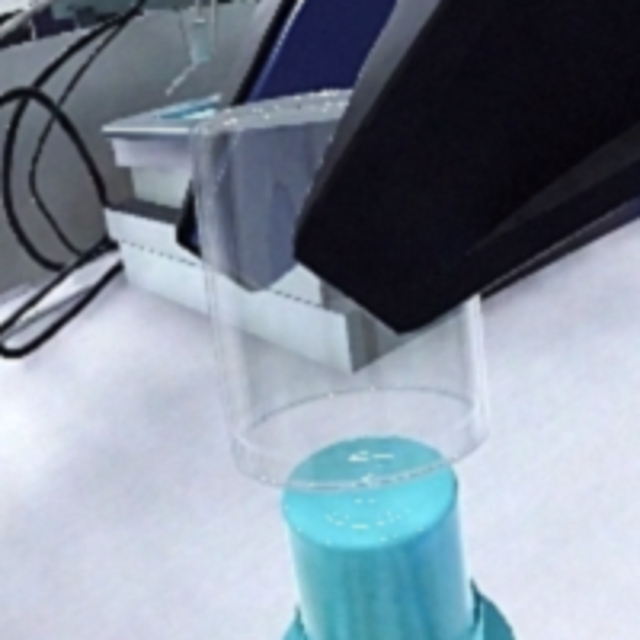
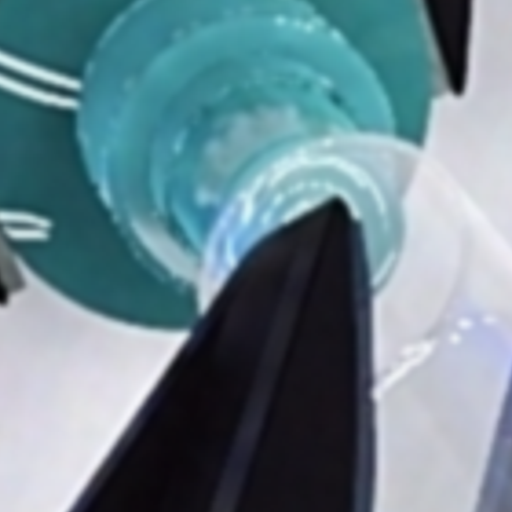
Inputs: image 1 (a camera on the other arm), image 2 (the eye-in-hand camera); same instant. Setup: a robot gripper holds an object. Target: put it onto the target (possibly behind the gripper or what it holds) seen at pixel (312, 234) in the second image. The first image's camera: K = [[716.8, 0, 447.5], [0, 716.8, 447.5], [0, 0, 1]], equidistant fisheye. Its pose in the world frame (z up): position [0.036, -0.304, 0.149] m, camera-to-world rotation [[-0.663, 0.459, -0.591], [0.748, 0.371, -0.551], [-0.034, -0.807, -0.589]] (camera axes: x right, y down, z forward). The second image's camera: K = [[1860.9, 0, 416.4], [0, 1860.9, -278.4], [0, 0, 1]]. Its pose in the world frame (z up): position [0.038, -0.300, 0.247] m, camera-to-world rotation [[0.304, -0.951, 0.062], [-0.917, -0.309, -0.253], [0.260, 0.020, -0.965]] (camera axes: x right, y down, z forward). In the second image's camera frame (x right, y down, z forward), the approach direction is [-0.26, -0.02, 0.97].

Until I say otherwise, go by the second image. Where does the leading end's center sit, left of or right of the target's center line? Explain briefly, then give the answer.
Leading end at [337, 267], target at [312, 234]
Gap along the axis ≈ 3.9 mm
Pushed straight on, it lands at [326, 251]
Its miss has a component of 13.5 px right
Scale that way ≈ 13.32 px/mm
Offset = 13.5 / 13.32 = 1.0 mm
Answer: right

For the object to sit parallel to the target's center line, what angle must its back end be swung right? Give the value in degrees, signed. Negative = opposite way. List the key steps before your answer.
Leading end at [337, 267]
20 mm back along its center line: [444, 416]
If it were straight, that would be at [408, 365]
The difference has a component of 37.9 px right
At about 15.7 px/mm, that's 37.9 / 15.7 = 2.4 mm
Its back end leans asin(2.4 / 20) = 7° that way, so its leading end points left
Answer: -7

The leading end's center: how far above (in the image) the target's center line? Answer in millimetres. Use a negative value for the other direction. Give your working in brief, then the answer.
Leading end at [337, 267], target at [312, 234]
Gap along the axis ≈ 3.9 mm
Pushed straight on, it lands at [326, 251]
Its miss has a component of 18.1 px down in the image
Scale that way ≈ 13.48 px/mm
Offset = 18.1 / 13.48 = 1.3 mm
Answer: -1.3

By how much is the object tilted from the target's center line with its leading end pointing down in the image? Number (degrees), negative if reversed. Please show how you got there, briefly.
Leading end at [337, 267]
20 mm back along its center line: [444, 416]
If it were straight, that would be at [408, 365]
The difference has a component of 57.5 px down in the image
At about 16.08 px/mm, that's 57.5 / 16.08 = 3.6 mm
Its back end leans asin(3.6 / 20) = 10° that way, so its leading end points up in the image
Answer: -10
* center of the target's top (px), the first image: [367, 483]
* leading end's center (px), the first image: [359, 432]
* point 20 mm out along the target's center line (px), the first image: [339, 245]
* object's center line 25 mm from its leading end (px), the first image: [323, 106]
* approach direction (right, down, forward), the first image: [0.03, 0.81, 0.59]
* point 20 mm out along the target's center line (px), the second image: [377, 324]
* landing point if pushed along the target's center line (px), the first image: [364, 471]
